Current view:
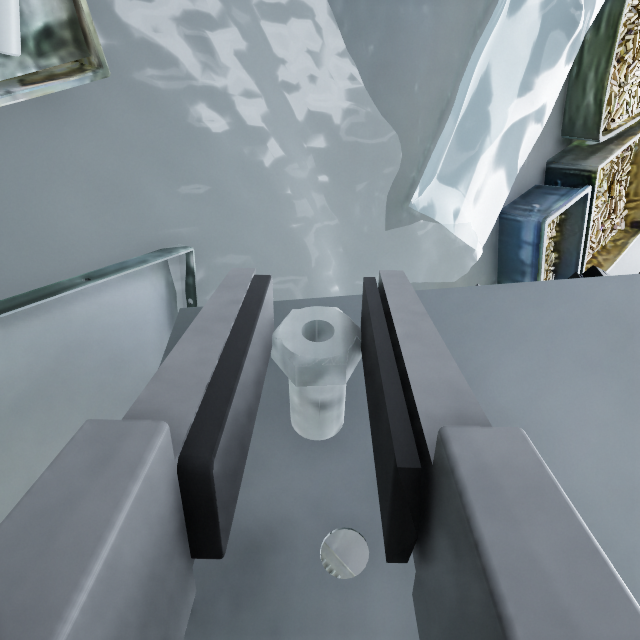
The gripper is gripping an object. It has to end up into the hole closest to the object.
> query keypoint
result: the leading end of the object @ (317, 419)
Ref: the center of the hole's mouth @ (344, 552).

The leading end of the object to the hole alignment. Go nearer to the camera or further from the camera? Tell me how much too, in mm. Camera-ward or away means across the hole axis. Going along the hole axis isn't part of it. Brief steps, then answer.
Leading end at (317, 419), hole at (344, 552)
Gap along the axis ≈ 32.0 mm
Pushed straight in, it lands at (331, 492)
Its miss has a component of 60.8 px further from the camera
Scale that way ≈ 4.1 px/mm
Offset = 60.8 / 4.1 = 14.8 mm
Answer: nearer, 14.8 mm

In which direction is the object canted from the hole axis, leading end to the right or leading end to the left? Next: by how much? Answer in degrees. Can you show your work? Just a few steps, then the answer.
Leading end at (317, 419)
20 mm back along its center line: (317, 351)
If it were straight, that would be at (304, 354)
The difference has a component of 13.9 px to the right
At about 5.59 px/mm, that's 13.9 / 5.59 = 2.5 mm
Its tail end leans asin(2.5 / 20) = 7° that way, so its leading end points to the left
Answer: left, 7°

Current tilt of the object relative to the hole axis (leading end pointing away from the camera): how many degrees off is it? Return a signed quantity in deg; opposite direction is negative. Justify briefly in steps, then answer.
If it were straight, the object would be seen about 35° from end-on
It's seen about 37° from end-on
Its tail end leans 37 - 35 = 2° further from the camera, so its leading end points nearer to the camera
Answer: -2

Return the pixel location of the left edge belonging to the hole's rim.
(320, 557)

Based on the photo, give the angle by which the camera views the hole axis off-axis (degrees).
21°

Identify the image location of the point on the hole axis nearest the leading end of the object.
(331, 485)

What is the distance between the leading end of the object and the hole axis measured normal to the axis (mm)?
14.8 mm
